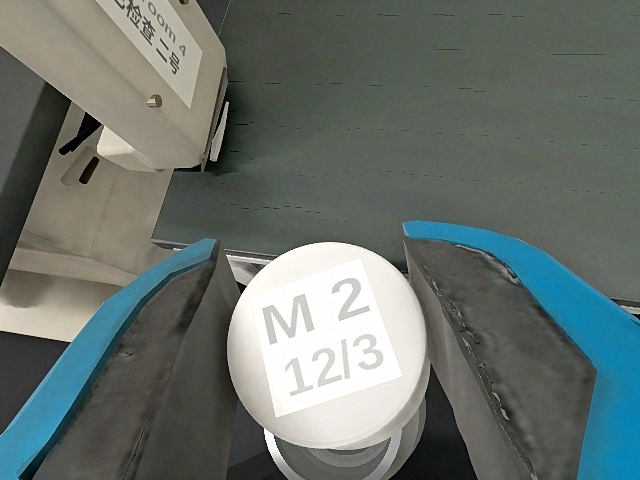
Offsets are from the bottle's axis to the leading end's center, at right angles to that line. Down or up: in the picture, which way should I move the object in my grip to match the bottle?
down
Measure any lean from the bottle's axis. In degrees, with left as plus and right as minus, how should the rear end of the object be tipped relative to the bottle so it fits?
-2°
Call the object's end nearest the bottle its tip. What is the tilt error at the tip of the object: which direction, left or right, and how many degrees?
Right, 2°
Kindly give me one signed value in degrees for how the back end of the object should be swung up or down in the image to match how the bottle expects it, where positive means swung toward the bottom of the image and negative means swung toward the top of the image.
+7°
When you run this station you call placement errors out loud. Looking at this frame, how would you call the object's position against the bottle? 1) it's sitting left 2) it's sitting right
2
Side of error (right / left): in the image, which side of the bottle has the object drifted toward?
Right
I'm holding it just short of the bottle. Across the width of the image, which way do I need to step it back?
To the left.
